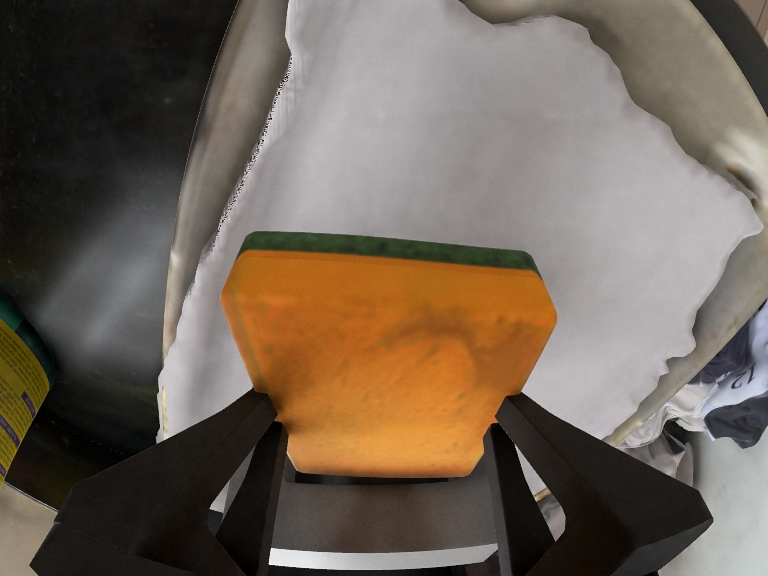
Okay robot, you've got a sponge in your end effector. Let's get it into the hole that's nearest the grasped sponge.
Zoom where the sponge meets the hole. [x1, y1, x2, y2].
[110, 110, 540, 540]
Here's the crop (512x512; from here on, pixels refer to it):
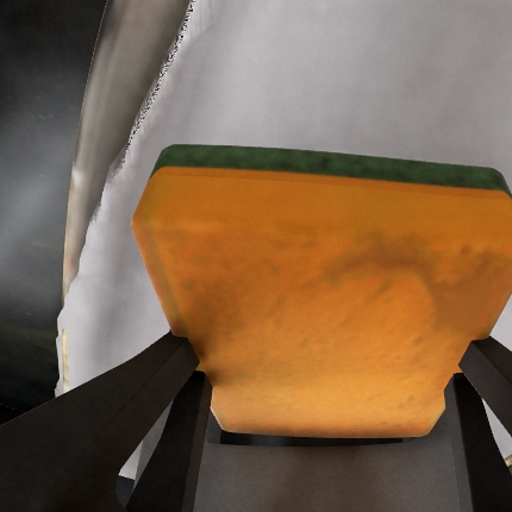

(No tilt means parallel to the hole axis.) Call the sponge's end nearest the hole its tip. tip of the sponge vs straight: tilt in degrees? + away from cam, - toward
+7°

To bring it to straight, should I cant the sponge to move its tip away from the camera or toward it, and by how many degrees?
Tip toward the camera, 7°

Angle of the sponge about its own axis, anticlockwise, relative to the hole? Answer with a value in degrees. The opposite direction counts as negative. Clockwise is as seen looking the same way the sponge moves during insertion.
-2

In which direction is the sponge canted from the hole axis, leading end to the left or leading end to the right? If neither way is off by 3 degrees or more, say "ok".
ok

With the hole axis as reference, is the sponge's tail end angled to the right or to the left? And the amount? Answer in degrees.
1 degree right

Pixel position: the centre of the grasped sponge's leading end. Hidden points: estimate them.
(325, 410)

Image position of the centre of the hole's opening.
(310, 415)

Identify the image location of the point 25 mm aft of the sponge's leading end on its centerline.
(328, 382)

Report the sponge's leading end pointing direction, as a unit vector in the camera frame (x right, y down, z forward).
[-0.03, 0.72, 0.69]

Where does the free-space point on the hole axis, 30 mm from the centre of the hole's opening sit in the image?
(309, 372)

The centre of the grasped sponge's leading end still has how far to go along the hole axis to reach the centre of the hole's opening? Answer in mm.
5.0 mm

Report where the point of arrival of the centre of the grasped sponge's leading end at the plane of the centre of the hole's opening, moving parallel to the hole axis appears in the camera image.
(325, 417)

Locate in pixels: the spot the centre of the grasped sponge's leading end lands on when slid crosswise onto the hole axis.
(310, 409)
